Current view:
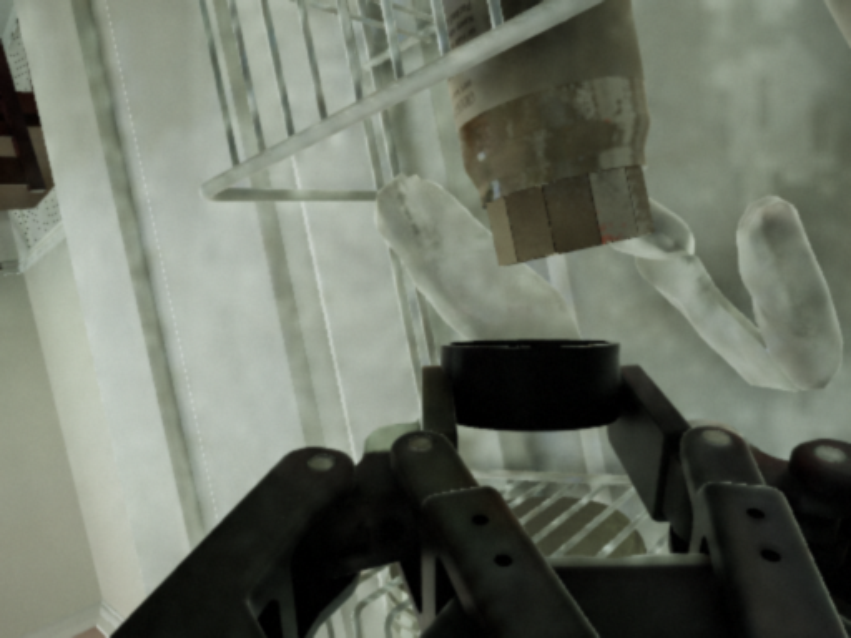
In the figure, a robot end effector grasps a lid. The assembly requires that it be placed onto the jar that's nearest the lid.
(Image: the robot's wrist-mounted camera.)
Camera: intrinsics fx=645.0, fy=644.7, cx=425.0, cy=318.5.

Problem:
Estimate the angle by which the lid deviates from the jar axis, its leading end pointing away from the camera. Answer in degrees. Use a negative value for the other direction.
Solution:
5

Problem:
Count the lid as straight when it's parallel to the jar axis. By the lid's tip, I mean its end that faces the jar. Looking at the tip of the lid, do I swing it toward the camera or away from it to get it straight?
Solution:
Toward

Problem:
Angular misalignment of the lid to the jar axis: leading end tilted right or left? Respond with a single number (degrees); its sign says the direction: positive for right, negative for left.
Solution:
10

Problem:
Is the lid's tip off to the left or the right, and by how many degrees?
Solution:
The right, 10°
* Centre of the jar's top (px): (574, 250)
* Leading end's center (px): (528, 342)
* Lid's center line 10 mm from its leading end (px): (528, 382)
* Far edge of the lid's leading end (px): (530, 339)
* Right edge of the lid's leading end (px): (620, 342)
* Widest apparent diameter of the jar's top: 157 px
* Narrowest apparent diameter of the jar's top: 3 px
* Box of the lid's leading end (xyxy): [440, 339, 620, 347]
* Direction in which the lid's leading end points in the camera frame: [-0.02, -1.00, -0.01]
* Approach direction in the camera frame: [-0.21, -0.98, -0.05]
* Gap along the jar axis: 20 mm
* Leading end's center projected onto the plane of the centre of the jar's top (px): (512, 264)
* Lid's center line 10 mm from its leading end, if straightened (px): (536, 381)
